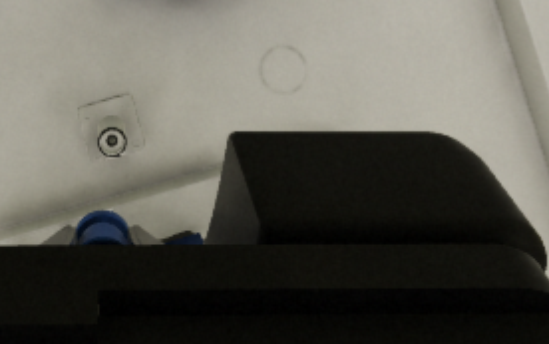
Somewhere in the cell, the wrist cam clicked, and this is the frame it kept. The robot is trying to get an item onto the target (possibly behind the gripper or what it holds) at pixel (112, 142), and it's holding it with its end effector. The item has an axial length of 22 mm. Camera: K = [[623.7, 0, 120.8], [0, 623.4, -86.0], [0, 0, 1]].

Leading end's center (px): x=102, y=239
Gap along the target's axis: 21.9 mm
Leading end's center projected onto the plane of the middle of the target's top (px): x=102, y=206
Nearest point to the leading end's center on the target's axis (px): x=113, y=167
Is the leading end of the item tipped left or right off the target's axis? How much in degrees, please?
Can't tell exactly from this view: probably between 6° left and 26° right. I'd look again from closer, or from another side.
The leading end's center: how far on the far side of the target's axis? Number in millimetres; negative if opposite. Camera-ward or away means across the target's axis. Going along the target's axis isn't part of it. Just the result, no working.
17.3
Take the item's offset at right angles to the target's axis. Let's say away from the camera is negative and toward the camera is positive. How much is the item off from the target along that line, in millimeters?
-17.3 mm
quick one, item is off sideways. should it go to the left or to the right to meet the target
to the right
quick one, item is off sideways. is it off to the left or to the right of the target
to the left
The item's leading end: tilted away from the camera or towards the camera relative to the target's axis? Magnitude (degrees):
Can't tell exactly from this view: somewhere between 22° towards and 11° away. A closer look or another angle would help.
